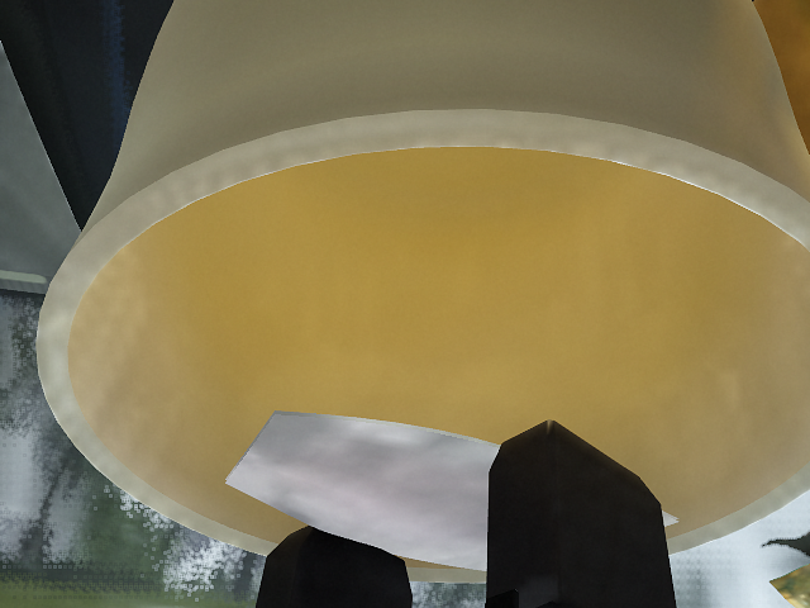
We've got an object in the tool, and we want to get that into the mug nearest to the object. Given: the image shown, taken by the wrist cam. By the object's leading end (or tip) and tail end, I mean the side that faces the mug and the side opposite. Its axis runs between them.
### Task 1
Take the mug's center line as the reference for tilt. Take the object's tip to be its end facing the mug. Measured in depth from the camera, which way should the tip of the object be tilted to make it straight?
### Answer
Away from the camera

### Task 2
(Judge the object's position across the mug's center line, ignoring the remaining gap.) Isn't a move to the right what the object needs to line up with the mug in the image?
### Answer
Yes

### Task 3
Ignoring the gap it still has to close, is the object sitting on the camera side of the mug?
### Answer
No

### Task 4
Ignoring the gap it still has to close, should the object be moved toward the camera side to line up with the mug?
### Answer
Yes

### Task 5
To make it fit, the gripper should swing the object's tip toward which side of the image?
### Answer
Right

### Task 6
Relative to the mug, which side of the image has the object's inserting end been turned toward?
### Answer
Left

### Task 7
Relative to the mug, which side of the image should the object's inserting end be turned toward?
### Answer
Right
